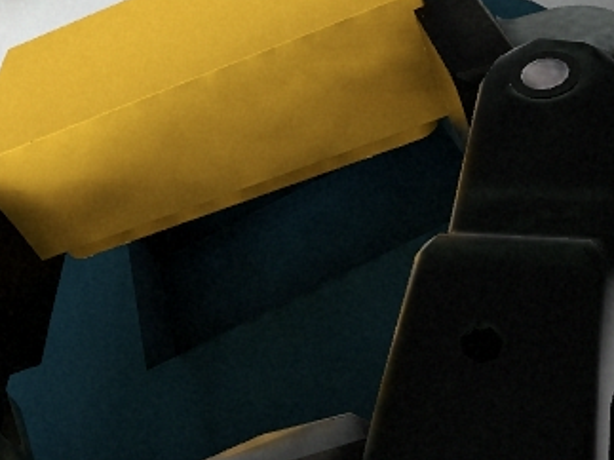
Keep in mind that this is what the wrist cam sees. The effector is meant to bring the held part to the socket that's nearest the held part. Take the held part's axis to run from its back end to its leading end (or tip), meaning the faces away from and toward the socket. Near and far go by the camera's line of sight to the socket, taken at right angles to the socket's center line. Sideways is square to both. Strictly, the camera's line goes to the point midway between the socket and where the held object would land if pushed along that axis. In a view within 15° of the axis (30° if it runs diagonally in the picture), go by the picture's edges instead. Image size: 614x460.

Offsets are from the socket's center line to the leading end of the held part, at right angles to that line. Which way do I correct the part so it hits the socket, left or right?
right
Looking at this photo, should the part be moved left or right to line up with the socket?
It should be moved right.
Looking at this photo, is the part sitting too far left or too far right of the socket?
It's sitting too far left.
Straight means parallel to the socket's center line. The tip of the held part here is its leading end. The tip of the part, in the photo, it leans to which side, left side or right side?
left
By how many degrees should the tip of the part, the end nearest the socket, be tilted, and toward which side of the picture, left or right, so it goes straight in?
4° to the right
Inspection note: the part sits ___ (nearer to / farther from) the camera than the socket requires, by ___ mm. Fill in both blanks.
Nearer to, 2 mm
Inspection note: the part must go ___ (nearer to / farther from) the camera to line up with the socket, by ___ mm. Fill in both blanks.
Farther from, 2 mm
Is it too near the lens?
Yes
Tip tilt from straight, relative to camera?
7° toward the camera.
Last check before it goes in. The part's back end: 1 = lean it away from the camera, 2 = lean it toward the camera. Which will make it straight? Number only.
2
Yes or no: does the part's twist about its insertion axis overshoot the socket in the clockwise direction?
Yes
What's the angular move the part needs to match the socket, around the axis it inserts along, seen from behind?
8 degrees counterclockwise
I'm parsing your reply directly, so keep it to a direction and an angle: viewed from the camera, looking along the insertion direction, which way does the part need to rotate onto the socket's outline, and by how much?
counterclockwise 8°
